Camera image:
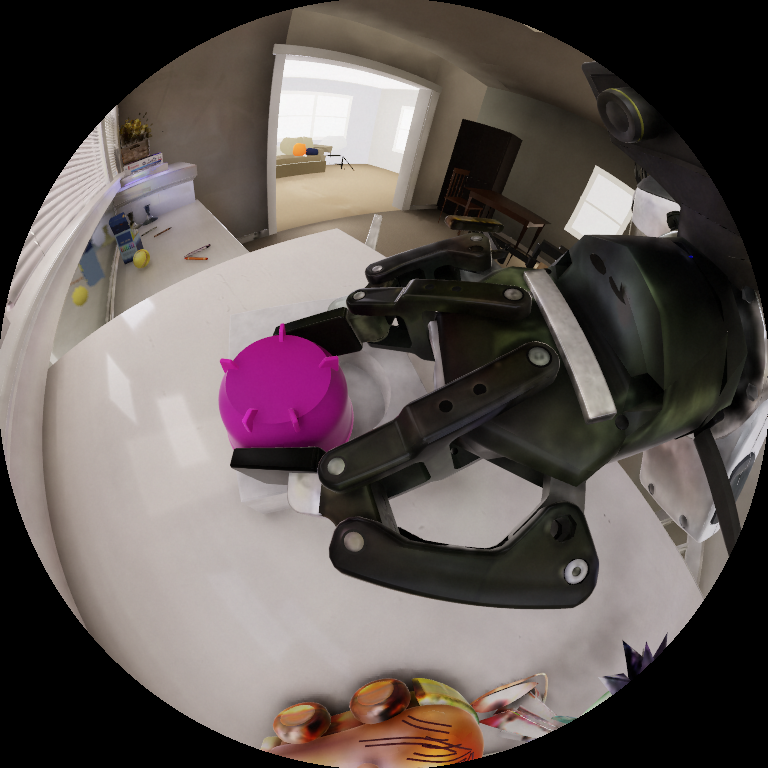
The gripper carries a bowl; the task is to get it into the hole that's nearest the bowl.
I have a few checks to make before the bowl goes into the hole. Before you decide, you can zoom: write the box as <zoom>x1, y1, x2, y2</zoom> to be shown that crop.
<zoom>150, 300, 490, 640</zoom>
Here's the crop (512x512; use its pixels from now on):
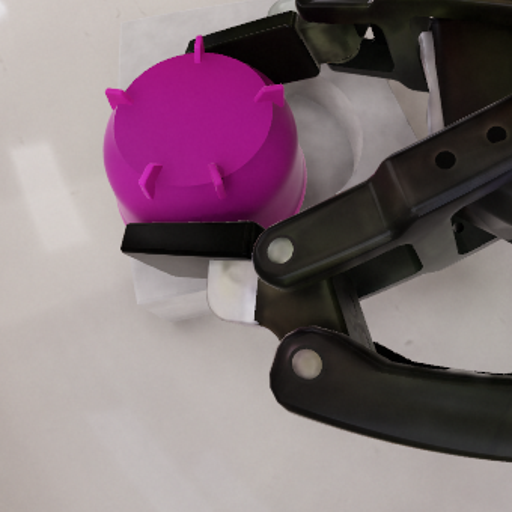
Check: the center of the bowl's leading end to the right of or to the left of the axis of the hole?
Left
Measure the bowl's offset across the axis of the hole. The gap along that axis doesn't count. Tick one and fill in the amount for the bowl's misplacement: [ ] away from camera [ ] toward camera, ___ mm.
Toward camera, 19 mm
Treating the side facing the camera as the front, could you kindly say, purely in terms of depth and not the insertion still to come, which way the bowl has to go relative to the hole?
Toward the back
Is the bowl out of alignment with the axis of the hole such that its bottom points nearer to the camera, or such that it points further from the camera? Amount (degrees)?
0°
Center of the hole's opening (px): (272, 130)
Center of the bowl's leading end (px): (208, 174)
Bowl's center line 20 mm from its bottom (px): (198, 138)
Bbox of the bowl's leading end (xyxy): [116, 97, 306, 270]
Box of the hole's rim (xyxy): [181, 63, 362, 216]
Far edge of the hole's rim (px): (262, 63)
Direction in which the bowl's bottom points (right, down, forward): [-0.16, 0.57, 0.80]
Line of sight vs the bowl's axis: 29°
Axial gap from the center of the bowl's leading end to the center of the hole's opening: 7 mm
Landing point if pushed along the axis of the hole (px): (211, 185)
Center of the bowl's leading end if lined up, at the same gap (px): (272, 117)
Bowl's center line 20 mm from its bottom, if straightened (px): (198, 138)
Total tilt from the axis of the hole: 1°
